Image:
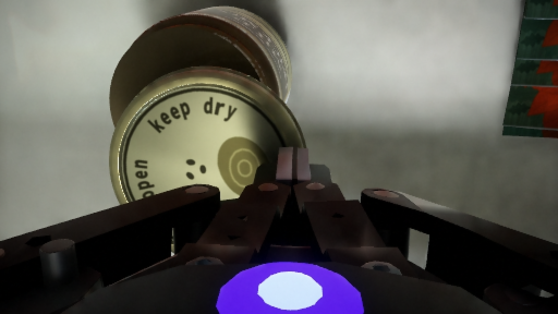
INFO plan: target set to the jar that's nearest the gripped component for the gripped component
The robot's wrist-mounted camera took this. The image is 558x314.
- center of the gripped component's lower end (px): (210, 164)
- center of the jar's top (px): (186, 109)
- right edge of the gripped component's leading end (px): (308, 167)
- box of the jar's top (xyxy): [110, 26, 266, 184]
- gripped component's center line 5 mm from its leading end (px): (207, 168)
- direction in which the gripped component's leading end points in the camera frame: [0.05, -0.28, 0.96]
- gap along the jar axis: 23.3 mm
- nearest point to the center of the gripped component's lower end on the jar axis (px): (169, 125)
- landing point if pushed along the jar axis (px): (223, 145)
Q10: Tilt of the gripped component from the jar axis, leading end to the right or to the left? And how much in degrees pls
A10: 3.1 degrees left
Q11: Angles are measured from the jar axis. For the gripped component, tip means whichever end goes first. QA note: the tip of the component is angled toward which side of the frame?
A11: Left
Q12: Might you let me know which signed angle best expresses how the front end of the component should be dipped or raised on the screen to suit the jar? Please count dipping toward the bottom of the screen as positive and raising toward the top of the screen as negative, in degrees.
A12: -3.8°
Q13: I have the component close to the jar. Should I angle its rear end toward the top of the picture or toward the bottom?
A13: Bottom
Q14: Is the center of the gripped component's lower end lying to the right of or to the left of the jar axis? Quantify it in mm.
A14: 14.8 mm right
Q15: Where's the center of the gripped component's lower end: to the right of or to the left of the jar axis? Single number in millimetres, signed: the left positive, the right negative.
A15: -14.8
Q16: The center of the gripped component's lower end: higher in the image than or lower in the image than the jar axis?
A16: lower
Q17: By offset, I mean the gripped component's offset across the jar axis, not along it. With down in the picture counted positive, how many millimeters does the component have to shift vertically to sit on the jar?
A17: -14.8 mm
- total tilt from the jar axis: 4.9 degrees
